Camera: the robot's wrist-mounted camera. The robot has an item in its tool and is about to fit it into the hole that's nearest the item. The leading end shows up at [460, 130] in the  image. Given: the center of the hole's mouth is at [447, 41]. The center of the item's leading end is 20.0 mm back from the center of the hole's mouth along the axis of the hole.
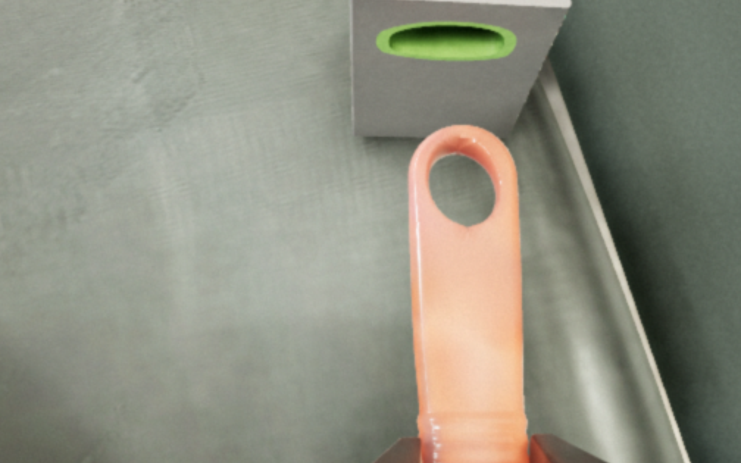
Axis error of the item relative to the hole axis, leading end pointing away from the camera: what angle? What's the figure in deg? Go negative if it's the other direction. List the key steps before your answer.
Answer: If it were straight, the item would be seen about 59° from end-on
It's seen about 56° from end-on
Its tail end leans 59 - 56 = 3° toward the camera, so its leading end points away from the camera
So: +3
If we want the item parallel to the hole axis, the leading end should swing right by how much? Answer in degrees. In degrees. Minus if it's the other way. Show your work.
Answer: Leading end at [460, 130]
50 mm back along its center line: [476, 346]
If it were straight, that would be at [473, 348]
The difference has a component of 2.6 px right
At about 4.85 px/mm, that's 2.6 / 4.85 = 0.5 mm
Its tail end leans asin(0.5 / 50) = 1° that way, so its leading end points left
So: +1
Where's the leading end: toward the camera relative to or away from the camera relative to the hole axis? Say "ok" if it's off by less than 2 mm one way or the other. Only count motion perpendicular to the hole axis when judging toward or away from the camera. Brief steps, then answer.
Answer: Leading end at [460, 130], hole at [447, 41]
Gap along the axis ≈ 20.0 mm
Pushed straight in, it lands at [455, 52]
Its miss has a component of 11.6 px away from the camera
Scale that way ≈ 3.08 px/mm
Offset = 11.6 / 3.08 = 3.8 mm
So: away
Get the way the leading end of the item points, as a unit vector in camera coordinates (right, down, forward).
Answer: [-0.05, -0.97, 0.22]
